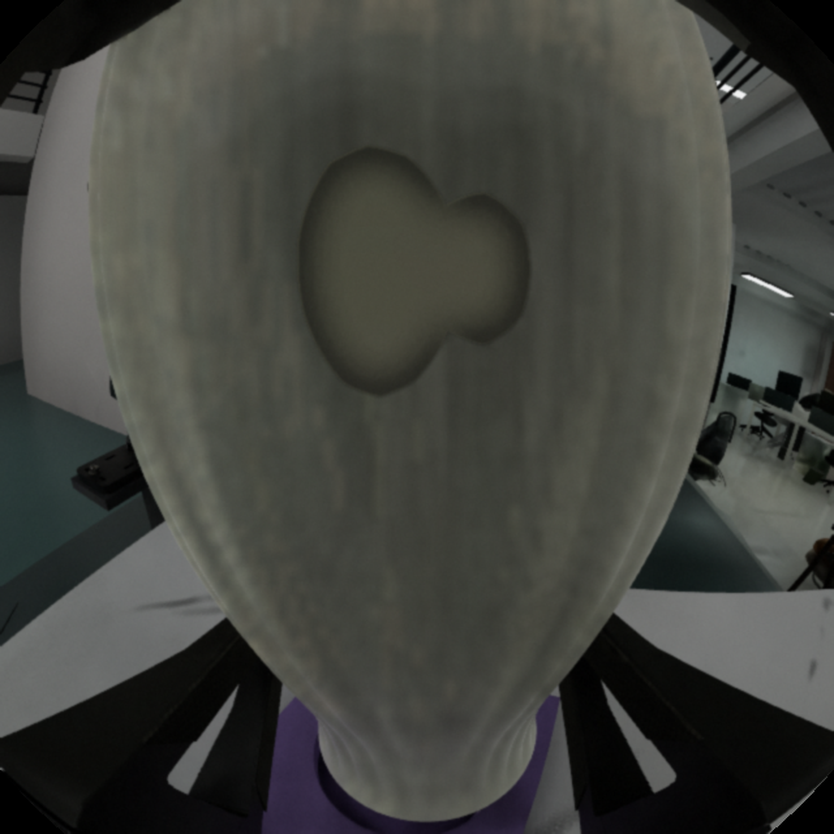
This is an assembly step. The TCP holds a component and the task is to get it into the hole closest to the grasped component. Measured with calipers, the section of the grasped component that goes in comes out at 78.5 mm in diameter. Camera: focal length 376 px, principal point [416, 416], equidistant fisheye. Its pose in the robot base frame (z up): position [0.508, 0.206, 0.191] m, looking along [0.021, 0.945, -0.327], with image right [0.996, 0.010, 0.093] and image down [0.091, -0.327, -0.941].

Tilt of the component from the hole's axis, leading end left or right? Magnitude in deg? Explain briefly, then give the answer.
Leading end at [427, 725]
50 mm back along its center line: [424, 654]
If it were straight, that would be at [447, 654]
The difference has a component of 22.4 px left
At about 3.69 px/mm, that's 22.4 / 3.69 = 6.1 mm
Its top leans asin(6.1 / 50) = 7° that way, so its leading end points right
Answer: 7° right

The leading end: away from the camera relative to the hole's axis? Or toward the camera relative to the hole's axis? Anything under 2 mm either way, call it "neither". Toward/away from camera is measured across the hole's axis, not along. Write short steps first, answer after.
Leading end at [427, 725], hole at [408, 754]
Gap along the axis ≈ 34.8 mm
Pushed straight in, it lands at [418, 754]
Its miss has a component of 2.4 px away from the camera
Scale that way ≈ 1.94 px/mm
Offset = 2.4 / 1.94 = 1.2 mm
Answer: neither

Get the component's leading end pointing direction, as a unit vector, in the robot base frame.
[0.12, 0.00, -0.99]

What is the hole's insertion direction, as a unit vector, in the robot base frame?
[0.00, 0.00, -1.00]

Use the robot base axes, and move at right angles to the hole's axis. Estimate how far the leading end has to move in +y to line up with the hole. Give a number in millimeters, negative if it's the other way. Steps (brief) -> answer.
Move right ≈ -3.7 mm, along [0.98, -0.22, 0.00]
Move away from the camera ≈ -1.3 mm, along [0.22, 0.98, 0.00]
y: -3.7 × -0.22 + -1.3 × 0.98 = -0.5 mm
Answer: -0.5
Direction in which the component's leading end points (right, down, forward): [0.03, 0.95, 0.32]
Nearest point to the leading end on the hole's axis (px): [416, 726]
